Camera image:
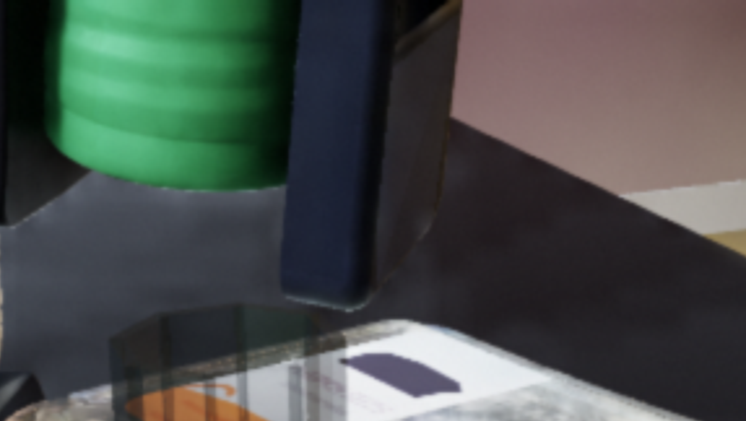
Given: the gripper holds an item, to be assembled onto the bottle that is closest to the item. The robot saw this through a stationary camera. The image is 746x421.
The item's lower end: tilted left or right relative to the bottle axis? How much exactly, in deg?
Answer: left, 8 degrees
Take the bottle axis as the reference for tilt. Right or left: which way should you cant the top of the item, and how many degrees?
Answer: Left, 8 degrees
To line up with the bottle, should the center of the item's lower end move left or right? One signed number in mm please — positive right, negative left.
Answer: 2.1
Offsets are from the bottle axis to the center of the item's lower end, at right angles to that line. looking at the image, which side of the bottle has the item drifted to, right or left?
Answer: left
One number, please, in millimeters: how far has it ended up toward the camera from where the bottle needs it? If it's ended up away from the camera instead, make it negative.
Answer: -1.7 mm
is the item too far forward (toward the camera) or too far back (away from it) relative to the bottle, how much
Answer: too far back, 1.7 mm
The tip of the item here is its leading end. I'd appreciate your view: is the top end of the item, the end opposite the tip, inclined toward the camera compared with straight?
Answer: Yes
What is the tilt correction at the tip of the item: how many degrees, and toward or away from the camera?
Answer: 9° toward the camera
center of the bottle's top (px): (224, 337)
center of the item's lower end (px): (190, 141)
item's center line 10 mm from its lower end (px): (202, 25)
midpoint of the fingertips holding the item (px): (178, 223)
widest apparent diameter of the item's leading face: 299 px
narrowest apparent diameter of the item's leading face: 102 px
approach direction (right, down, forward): [0.09, 0.92, 0.38]
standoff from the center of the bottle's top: 17.3 mm
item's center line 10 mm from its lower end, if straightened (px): (184, 22)
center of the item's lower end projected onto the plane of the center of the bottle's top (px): (201, 333)
